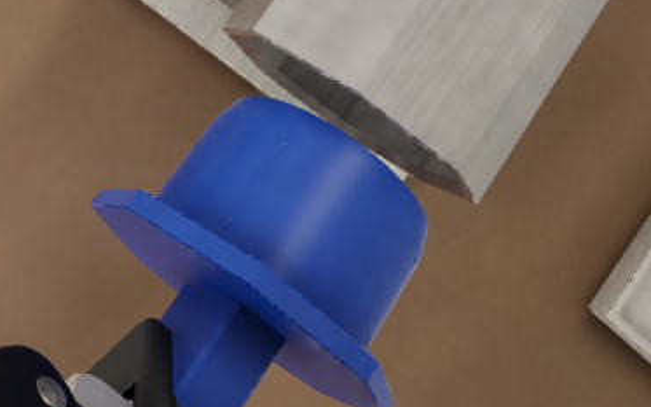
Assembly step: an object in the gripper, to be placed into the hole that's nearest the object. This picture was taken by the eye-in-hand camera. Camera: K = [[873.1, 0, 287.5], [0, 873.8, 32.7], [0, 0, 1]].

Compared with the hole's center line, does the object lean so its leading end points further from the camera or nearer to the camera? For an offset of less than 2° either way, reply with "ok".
Further
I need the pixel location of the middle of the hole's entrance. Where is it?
(346, 114)
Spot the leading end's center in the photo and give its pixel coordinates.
(328, 169)
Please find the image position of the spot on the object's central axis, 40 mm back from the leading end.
(210, 343)
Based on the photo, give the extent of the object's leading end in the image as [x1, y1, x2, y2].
[234, 93, 429, 240]
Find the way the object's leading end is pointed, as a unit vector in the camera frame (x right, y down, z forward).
[0.56, -0.73, 0.40]
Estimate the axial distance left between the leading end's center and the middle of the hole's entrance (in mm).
11.1 mm
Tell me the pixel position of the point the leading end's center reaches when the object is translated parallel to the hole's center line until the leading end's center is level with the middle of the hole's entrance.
(359, 123)
